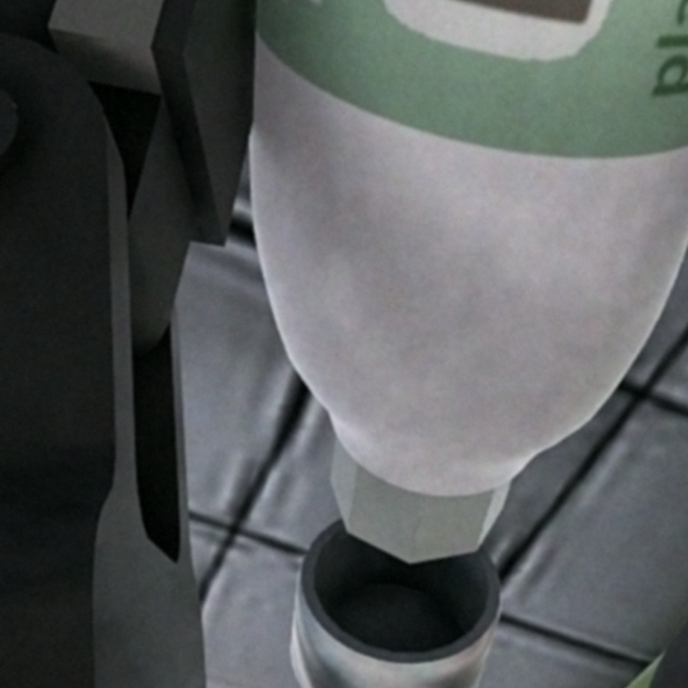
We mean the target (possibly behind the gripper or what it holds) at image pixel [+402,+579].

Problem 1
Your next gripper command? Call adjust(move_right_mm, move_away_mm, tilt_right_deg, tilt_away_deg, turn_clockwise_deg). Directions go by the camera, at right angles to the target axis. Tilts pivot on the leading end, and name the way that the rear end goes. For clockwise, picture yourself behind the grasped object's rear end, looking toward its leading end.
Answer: adjust(0.1, -2.0, -1, 4, 0)
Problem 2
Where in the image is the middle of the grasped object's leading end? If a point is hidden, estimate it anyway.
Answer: (417, 494)
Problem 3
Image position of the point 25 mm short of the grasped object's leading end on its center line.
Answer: (450, 325)
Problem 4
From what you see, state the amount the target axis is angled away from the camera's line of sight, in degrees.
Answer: 41
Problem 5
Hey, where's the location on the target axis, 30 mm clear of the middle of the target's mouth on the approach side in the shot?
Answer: (437, 387)
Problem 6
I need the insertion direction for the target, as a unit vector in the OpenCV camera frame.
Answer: [-0.16, 0.78, 0.60]
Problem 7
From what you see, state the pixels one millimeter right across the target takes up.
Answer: 8.2
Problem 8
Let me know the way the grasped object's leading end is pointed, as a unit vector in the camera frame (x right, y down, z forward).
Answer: [-0.17, 0.74, 0.65]
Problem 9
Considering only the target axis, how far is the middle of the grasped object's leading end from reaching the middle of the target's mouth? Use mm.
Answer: 13 mm
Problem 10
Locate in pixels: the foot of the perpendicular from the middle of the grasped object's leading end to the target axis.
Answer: (415, 506)
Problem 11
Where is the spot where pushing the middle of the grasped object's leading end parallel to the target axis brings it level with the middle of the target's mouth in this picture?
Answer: (404, 567)
